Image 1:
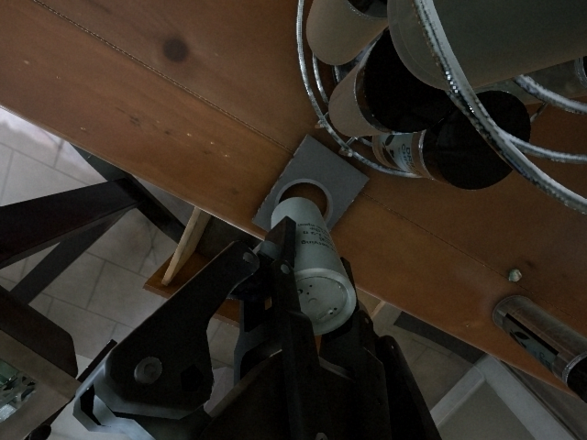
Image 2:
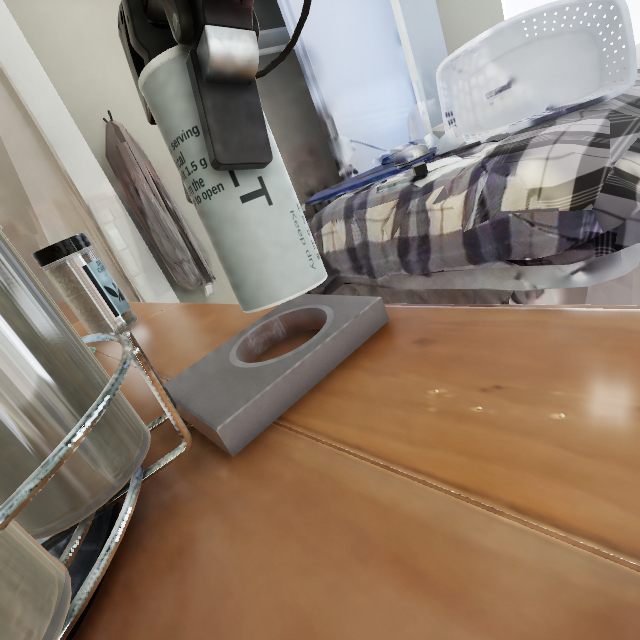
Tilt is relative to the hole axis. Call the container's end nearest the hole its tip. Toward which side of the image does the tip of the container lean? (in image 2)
Left
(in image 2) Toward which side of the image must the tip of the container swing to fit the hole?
Right
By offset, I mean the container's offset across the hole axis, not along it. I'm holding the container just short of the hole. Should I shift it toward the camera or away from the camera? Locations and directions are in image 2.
I should shift it toward the camera.
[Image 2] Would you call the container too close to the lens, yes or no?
No
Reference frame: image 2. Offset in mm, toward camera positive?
-1.7 mm
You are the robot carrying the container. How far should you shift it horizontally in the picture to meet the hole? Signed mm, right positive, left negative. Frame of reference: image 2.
-9.3 mm
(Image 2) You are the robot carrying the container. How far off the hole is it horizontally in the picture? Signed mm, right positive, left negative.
+9.3 mm
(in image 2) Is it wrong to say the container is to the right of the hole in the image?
No
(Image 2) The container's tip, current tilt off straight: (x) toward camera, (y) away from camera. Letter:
x
